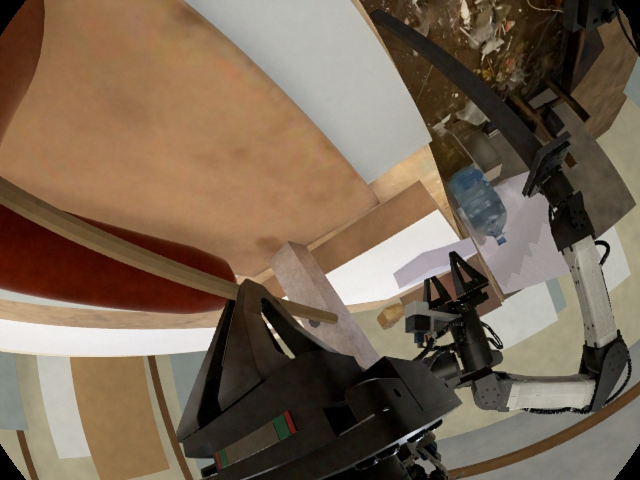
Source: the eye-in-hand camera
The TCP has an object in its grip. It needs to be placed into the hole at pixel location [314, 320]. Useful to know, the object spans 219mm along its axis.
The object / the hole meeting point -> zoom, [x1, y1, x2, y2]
[290, 260, 390, 360]
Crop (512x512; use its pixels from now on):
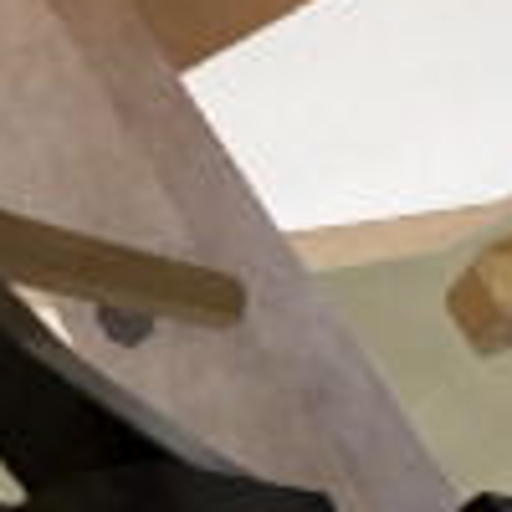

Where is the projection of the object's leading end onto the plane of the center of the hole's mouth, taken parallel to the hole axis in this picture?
(256, 296)

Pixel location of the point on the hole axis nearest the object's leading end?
(88, 316)

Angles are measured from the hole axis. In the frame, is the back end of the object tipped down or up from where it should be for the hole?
up

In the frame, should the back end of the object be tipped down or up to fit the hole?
down

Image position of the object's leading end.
(222, 302)

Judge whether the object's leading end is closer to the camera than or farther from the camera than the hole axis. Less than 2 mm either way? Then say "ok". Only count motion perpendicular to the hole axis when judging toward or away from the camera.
Closer

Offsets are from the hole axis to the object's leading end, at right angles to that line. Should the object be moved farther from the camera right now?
Yes

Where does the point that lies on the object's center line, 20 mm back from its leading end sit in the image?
(145, 283)

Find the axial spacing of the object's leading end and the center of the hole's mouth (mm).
10.6

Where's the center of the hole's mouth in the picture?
(125, 310)

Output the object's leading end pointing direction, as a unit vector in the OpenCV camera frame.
[0.58, 0.37, 0.73]
